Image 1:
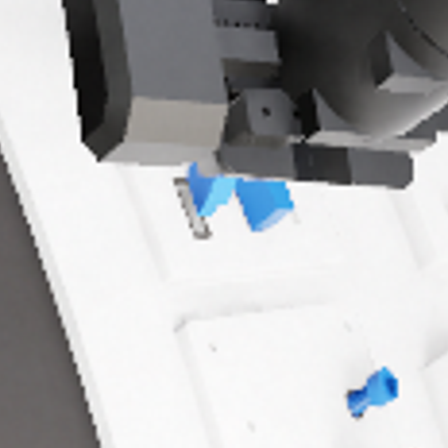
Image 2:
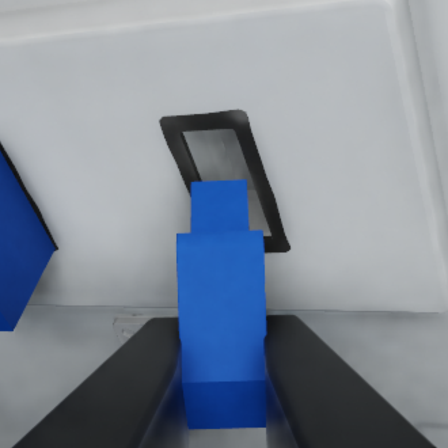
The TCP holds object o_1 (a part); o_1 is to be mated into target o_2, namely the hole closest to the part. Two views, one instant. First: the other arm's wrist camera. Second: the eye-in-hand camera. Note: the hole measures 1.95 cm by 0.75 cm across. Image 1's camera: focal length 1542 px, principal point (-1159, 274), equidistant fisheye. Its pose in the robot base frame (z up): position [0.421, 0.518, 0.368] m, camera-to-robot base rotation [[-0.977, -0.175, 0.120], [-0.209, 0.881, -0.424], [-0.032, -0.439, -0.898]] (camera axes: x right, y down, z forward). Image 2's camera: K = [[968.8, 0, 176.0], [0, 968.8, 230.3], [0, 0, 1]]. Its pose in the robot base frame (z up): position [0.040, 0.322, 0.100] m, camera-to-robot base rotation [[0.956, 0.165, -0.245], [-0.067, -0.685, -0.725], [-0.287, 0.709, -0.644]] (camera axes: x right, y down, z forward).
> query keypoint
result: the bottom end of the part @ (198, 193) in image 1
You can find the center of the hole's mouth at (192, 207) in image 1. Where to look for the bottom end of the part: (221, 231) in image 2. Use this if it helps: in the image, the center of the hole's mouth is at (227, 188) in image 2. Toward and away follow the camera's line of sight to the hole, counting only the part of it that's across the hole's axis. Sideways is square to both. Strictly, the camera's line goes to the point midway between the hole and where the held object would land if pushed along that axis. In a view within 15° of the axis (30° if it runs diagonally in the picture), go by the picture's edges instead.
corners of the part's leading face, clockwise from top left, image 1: (185, 171), (200, 172), (211, 217), (196, 216)
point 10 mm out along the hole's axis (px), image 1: (209, 194)
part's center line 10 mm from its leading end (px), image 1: (209, 178)
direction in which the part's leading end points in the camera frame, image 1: [0.29, 0.49, 0.82]
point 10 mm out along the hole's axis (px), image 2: (207, 243)
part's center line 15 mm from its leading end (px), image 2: (224, 326)
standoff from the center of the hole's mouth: 5.2 mm
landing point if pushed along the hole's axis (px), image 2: (231, 203)
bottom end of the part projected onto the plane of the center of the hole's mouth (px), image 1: (190, 201)
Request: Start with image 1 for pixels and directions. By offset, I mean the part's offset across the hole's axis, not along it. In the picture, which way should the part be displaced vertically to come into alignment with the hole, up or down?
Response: Down
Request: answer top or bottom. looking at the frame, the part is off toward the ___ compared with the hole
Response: top
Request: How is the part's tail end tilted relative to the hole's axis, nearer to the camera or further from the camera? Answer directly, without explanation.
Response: nearer
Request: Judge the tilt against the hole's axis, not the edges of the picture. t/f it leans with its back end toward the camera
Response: true
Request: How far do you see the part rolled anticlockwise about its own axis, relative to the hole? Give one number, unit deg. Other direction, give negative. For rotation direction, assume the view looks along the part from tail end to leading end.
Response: -15
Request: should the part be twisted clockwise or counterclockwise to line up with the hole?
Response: counterclockwise
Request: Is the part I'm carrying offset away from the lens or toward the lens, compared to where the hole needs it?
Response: It's offset away from the lens.
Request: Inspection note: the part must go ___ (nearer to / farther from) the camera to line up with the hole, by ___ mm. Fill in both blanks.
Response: Nearer to, 1.2 mm
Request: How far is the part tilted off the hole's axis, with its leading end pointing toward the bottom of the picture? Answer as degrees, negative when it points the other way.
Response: 10
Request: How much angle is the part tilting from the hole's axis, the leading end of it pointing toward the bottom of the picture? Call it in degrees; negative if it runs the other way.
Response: 10
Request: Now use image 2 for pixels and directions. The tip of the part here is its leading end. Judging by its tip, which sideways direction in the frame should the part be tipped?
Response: Right
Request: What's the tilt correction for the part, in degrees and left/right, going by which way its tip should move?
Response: 16° right
